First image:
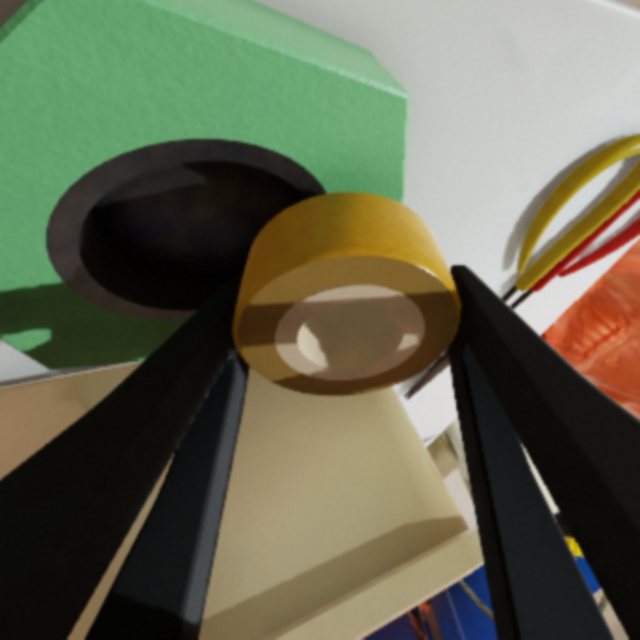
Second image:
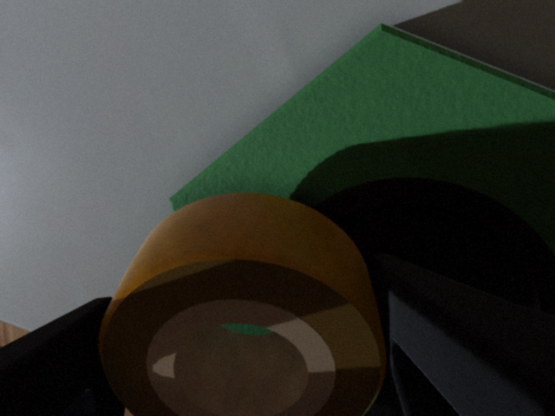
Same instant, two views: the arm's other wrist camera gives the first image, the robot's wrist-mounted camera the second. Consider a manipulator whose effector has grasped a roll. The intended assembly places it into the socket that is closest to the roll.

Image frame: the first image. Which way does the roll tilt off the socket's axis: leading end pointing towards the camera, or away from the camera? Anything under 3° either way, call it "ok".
Away
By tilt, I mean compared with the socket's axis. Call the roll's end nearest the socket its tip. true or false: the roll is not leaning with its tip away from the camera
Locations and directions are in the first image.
false
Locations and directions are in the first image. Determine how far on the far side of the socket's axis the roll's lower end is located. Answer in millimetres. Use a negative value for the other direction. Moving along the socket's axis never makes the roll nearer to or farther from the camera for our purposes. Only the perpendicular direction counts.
7.9
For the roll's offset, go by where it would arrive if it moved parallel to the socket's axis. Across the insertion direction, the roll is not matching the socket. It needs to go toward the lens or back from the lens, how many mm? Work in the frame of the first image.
Toward the lens, 7.9 mm.
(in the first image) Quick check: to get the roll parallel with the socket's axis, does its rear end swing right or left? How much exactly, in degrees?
Right, 14°
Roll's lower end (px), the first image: (345,267)
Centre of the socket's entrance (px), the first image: (211,247)
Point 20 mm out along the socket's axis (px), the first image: (217,332)
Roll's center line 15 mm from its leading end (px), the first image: (350,322)
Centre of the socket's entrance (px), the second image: (406,315)
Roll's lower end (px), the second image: (251,294)
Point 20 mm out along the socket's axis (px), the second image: (400,388)
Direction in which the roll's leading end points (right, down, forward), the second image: [0.04, -0.48, 0.88]
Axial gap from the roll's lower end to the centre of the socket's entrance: 8.7 mm
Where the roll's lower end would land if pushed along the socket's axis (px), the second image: (266,272)
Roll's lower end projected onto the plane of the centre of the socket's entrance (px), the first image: (335,239)
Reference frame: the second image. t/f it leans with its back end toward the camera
false
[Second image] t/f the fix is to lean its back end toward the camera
true
